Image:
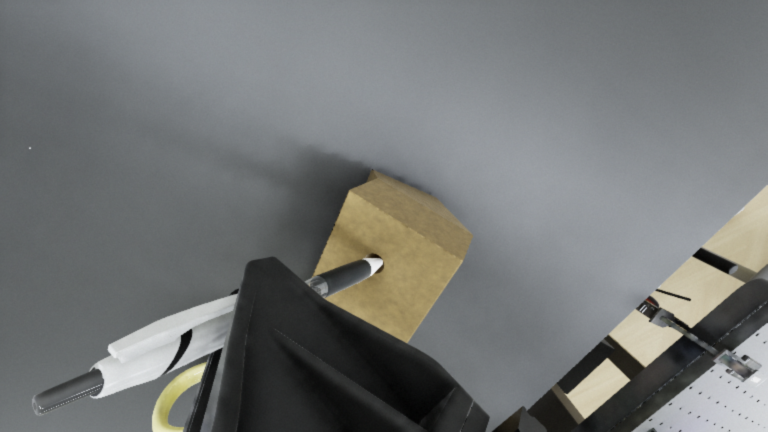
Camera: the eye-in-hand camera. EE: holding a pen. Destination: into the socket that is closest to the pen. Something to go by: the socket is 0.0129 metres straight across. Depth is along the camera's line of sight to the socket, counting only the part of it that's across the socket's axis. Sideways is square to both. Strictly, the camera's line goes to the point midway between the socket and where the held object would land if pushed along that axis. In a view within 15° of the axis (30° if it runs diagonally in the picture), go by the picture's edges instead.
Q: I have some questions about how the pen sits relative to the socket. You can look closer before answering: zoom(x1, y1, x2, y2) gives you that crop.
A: zoom(330, 220, 430, 320)
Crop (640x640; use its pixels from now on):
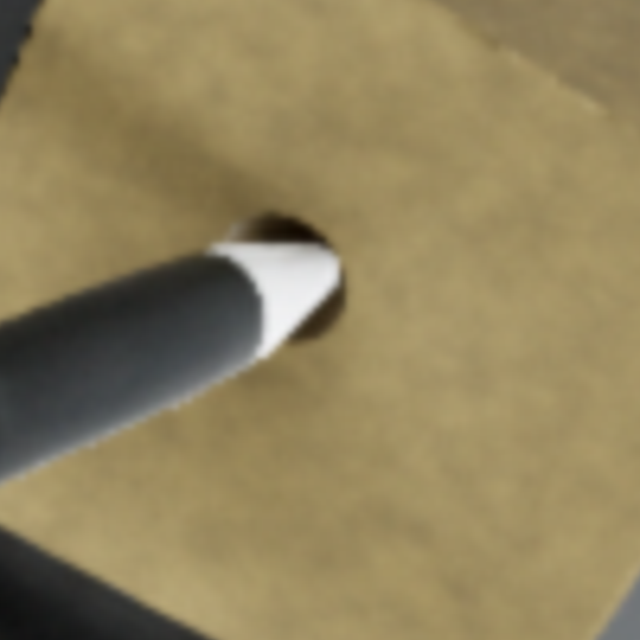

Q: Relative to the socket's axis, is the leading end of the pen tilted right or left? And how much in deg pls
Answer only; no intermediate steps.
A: Right, 12°

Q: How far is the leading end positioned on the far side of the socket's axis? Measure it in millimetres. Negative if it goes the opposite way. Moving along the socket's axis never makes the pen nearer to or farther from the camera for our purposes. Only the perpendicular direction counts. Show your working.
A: Leading end at [321, 267], socket at [281, 278]
Gap along the axis ≈ 2.2 mm
Pushed straight in, it lands at [330, 257]
Its miss has a component of 49.2 px toward the camera
Scale that way ≈ 9.1 px/mm
Offset = 49.2 / 9.1 = 5.4 mm
Answer: -5.4

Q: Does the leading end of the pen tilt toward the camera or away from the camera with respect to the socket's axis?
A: Away
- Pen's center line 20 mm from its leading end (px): [201, 317]
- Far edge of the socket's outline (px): [241, 319]
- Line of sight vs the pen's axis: 32°
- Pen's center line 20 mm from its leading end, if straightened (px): [226, 364]
